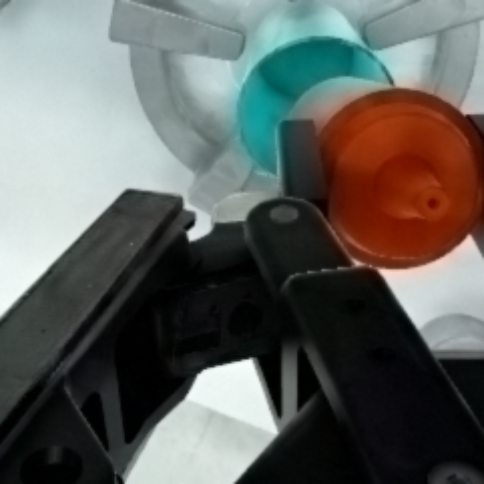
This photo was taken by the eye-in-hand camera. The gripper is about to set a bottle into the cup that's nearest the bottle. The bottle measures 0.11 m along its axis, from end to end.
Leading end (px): (344, 136)
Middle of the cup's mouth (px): (317, 116)
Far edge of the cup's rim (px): (335, 183)
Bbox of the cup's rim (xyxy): [241, 41, 395, 185]
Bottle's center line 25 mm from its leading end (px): (353, 151)
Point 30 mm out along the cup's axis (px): (326, 156)
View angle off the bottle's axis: 10.5 degrees
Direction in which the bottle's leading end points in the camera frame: [0.04, -0.17, 0.98]
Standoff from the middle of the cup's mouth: 4.7 mm
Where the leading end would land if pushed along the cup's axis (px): (342, 130)
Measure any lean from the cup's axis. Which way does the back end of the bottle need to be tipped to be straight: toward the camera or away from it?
The back end needs to be tipped away from the camera.
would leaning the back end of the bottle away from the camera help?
yes
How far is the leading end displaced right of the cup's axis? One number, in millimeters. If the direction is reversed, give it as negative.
6.2
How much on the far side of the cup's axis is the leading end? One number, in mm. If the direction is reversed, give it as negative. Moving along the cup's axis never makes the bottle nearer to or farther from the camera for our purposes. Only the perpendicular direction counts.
6.4
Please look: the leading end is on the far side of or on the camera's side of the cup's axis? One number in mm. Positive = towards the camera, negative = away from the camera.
-6.4
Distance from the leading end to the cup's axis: 8.9 mm
